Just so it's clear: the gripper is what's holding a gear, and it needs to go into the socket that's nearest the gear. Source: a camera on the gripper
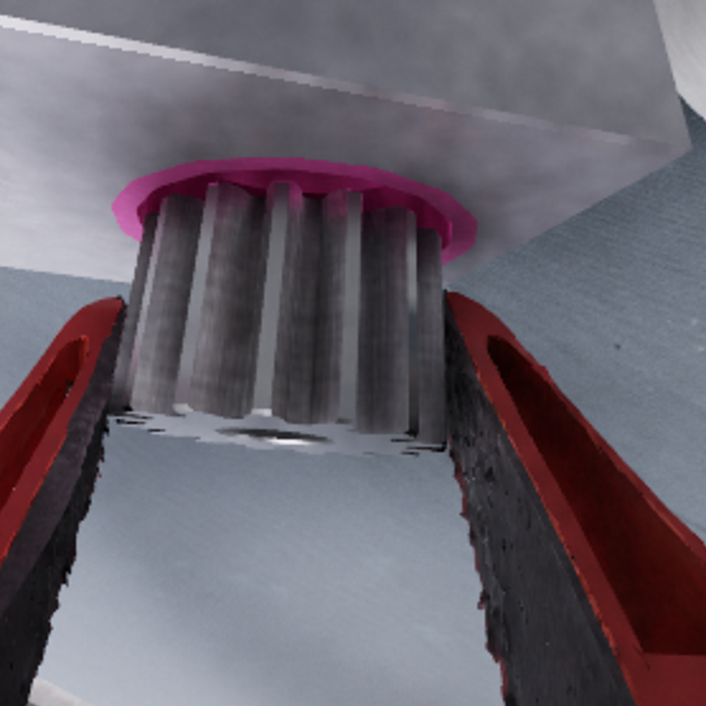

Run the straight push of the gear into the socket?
Yes. It's lined up and straight, so guide it straight in.
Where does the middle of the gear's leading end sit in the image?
[292, 239]
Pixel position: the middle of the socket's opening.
[293, 233]
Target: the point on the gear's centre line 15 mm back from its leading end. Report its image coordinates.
[283, 347]
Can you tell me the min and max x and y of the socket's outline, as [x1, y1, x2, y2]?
[138, 169, 451, 277]
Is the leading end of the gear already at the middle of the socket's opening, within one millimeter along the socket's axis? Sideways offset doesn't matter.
yes
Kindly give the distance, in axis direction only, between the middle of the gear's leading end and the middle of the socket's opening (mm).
1
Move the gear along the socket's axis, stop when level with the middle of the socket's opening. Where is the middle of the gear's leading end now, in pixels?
[292, 232]
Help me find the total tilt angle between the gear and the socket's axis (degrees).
1
